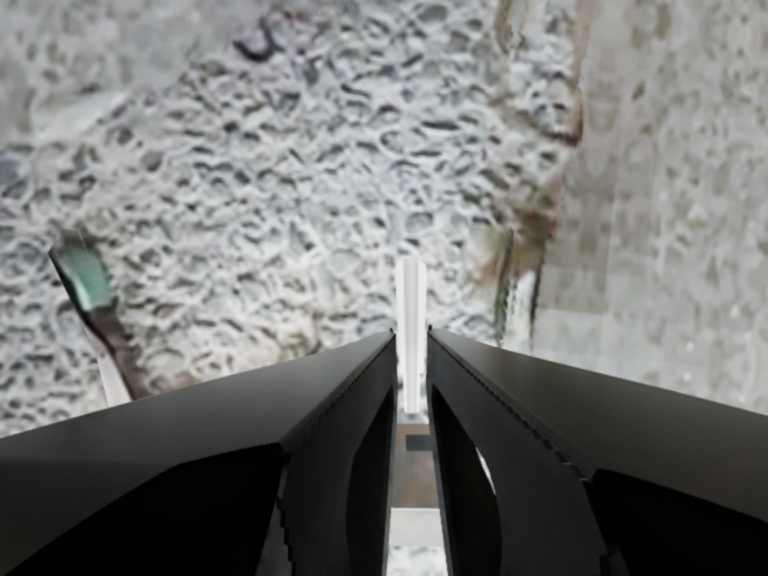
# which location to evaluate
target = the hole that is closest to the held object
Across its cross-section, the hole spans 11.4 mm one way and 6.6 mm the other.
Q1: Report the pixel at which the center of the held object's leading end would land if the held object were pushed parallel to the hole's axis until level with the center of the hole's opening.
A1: (412, 435)
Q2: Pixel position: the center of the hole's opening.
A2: (419, 442)
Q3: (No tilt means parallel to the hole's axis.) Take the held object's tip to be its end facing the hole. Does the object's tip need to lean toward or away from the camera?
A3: It needs to lean toward the camera.
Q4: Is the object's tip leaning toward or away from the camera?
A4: It's leaning away from the camera.
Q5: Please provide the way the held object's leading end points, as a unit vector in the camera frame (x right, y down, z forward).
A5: [0.06, 0.80, 0.60]
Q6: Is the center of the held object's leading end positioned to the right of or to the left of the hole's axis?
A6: left
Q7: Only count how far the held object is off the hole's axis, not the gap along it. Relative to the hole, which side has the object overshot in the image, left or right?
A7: Left
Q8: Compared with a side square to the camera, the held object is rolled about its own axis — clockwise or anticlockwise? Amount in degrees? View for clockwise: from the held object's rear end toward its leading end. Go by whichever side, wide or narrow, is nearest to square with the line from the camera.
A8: 2.4° anticlockwise
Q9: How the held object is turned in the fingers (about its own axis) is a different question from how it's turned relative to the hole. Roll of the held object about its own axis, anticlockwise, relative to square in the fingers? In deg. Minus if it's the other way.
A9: +0.8
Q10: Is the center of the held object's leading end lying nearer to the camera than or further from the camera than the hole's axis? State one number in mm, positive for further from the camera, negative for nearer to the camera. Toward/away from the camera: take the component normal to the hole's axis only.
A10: +2.9
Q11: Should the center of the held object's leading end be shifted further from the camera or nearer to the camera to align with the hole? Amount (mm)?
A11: 2.9 mm nearer
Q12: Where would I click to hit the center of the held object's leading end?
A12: (411, 409)
